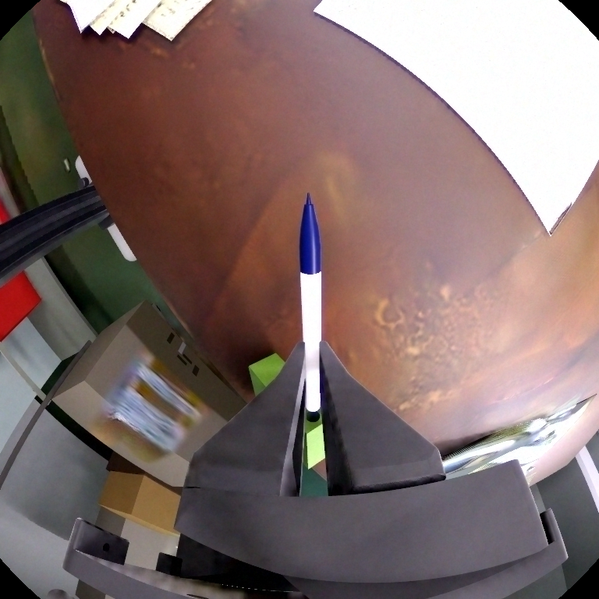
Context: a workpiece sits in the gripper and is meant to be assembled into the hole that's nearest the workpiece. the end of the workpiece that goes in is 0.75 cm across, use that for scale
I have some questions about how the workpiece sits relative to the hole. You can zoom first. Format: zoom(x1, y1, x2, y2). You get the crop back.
zoom(270, 350, 370, 450)
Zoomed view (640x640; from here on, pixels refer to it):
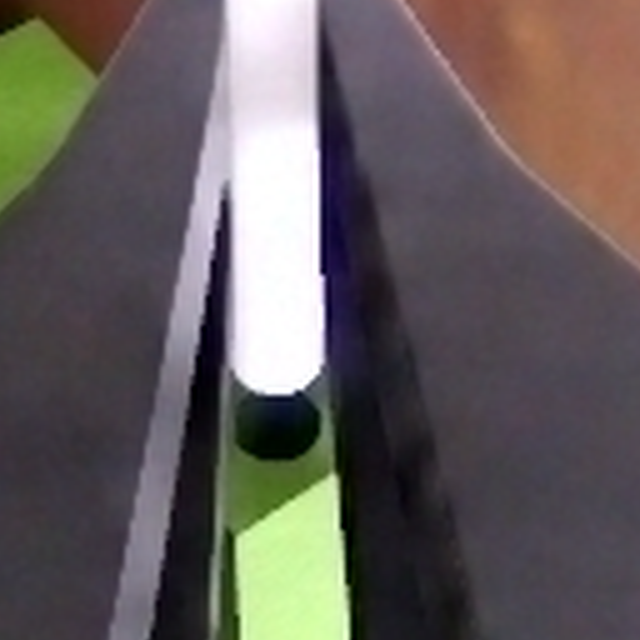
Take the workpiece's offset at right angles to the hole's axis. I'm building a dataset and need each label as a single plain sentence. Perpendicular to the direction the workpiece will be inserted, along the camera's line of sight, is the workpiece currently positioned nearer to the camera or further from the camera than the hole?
It is positioned nearer to the camera.
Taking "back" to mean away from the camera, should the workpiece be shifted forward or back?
back
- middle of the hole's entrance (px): (276, 424)
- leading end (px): (276, 358)
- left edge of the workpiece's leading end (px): (231, 358)
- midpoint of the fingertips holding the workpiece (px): (271, 9)
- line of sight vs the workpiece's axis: 37°
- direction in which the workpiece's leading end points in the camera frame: [0.04, 0.86, 0.51]
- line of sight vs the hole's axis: 33°
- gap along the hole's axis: 15.0 mm
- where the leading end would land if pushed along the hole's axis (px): (277, 451)
